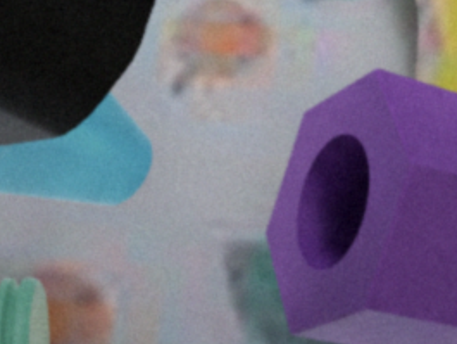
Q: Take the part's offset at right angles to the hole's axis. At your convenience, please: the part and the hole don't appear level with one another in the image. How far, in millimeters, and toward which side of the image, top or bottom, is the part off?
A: Toward the bottom, 2.8 mm
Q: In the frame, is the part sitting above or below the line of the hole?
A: Below
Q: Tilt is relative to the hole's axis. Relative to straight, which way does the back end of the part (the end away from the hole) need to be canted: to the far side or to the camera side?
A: Far side
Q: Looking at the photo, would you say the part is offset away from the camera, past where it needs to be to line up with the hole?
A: No
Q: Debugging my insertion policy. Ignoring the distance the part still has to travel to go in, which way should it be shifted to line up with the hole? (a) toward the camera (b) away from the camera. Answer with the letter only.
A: b
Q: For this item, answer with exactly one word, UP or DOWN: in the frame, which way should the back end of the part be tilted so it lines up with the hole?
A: DOWN
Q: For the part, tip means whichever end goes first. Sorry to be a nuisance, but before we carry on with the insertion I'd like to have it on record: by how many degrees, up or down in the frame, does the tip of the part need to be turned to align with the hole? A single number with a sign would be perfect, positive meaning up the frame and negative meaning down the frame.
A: +13°
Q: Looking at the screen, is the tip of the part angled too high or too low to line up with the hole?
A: Too low
